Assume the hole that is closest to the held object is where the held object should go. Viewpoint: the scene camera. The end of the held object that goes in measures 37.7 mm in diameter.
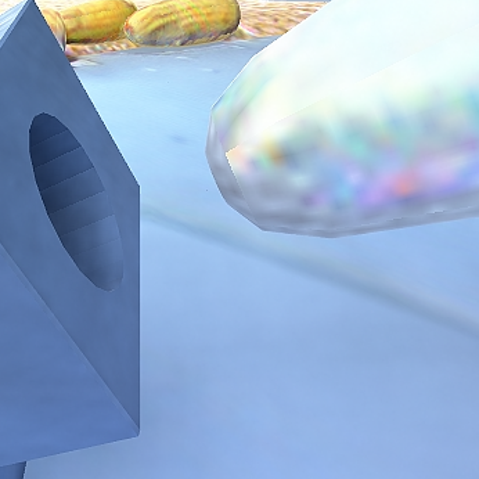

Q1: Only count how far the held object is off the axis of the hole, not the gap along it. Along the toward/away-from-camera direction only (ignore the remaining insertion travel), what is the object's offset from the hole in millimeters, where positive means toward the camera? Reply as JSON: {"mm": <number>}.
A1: {"mm": -2.2}
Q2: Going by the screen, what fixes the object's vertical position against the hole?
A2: Bring it higher
